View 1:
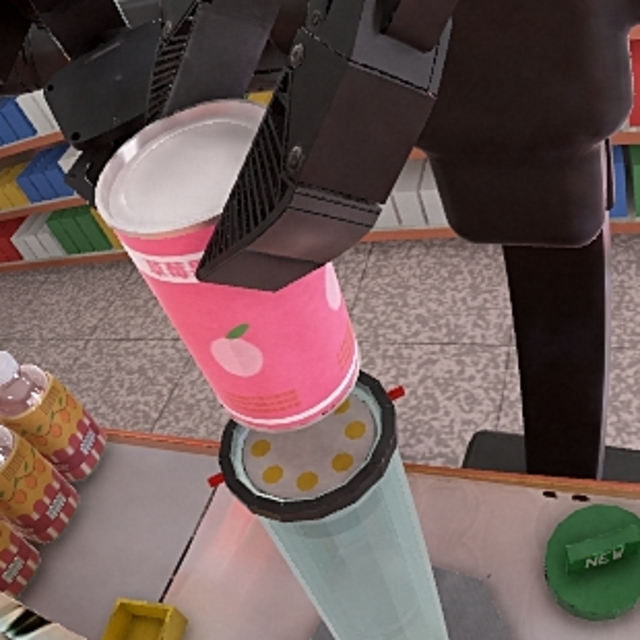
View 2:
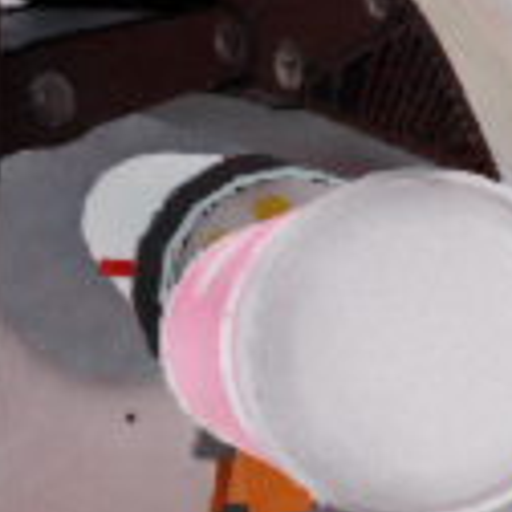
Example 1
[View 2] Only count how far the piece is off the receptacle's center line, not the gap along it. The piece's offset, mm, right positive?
-7.0 mm
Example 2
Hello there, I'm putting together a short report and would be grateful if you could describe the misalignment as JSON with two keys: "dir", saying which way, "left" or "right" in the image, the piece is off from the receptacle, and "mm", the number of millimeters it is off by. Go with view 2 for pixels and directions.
{"dir": "left", "mm": 7.0}
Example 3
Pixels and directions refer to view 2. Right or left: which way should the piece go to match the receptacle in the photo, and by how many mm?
Right, 7.0 mm
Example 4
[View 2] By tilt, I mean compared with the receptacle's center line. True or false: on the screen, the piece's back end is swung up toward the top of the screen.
True
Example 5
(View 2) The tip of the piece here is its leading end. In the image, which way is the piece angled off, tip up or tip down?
Tip down
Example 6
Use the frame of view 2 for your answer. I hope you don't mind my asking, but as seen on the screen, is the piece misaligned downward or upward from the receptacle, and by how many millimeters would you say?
Downward, 9.0 mm
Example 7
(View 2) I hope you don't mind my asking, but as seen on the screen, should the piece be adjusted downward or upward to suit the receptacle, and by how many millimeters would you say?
Upward, 9.0 mm
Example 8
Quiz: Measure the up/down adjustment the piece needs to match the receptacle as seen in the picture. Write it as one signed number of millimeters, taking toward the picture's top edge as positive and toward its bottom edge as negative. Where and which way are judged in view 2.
+9.0 mm
